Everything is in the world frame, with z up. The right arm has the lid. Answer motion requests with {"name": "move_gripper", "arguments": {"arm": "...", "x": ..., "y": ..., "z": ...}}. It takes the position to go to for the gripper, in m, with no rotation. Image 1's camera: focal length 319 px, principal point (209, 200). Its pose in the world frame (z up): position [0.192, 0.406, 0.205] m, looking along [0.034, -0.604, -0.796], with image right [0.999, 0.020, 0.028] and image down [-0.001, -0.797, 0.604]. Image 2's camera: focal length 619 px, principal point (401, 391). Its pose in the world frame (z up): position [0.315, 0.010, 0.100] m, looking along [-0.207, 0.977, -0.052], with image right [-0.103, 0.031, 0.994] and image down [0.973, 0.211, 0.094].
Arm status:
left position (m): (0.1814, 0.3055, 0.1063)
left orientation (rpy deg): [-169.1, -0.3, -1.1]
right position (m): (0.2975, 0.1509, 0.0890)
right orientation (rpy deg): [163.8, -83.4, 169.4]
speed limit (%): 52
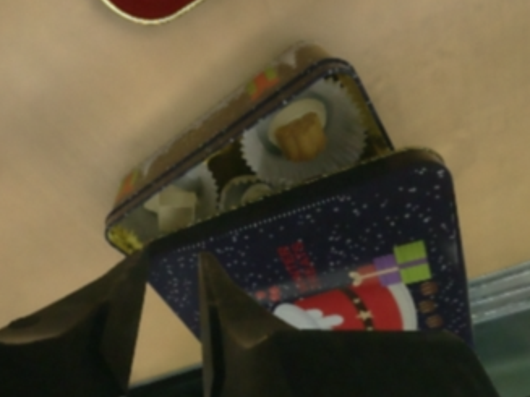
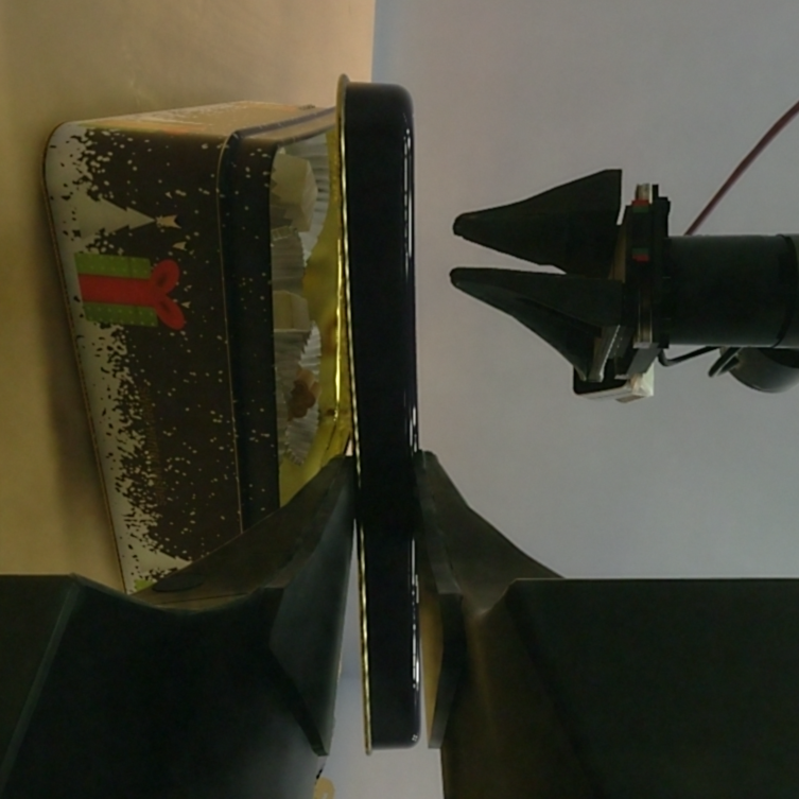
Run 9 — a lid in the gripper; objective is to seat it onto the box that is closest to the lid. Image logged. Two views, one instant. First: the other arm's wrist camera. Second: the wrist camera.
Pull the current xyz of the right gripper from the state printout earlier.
(0.2975, 0.1509, 0.0890)
